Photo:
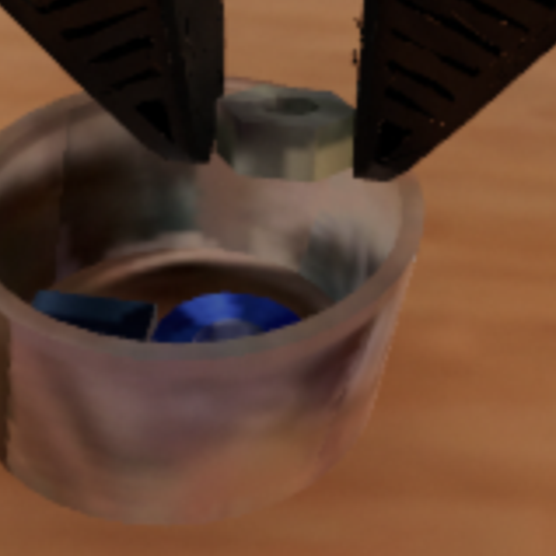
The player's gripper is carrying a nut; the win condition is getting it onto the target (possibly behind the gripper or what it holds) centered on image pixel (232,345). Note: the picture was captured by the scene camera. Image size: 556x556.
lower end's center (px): [285, 158]
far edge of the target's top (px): [235, 292]
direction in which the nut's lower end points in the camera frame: [-0.06, 0.89, 0.44]
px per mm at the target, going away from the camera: 7.0
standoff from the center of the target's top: 19 mm
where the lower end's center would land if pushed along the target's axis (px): [277, 315]

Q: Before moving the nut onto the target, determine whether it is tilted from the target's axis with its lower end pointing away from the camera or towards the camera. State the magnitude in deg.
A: towards, 16 deg

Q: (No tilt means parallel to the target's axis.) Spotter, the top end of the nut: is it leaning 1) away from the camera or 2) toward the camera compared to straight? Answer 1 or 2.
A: 1

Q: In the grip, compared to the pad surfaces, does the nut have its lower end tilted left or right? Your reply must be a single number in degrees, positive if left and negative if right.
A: 0

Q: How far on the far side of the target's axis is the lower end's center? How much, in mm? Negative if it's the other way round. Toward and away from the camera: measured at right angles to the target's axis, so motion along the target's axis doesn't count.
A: 5

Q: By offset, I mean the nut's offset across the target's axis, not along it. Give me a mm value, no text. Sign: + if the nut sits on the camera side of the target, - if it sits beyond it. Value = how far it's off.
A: -5

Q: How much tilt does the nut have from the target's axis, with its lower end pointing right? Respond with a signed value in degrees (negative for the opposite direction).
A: 0

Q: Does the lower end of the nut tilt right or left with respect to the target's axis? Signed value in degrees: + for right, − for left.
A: 0
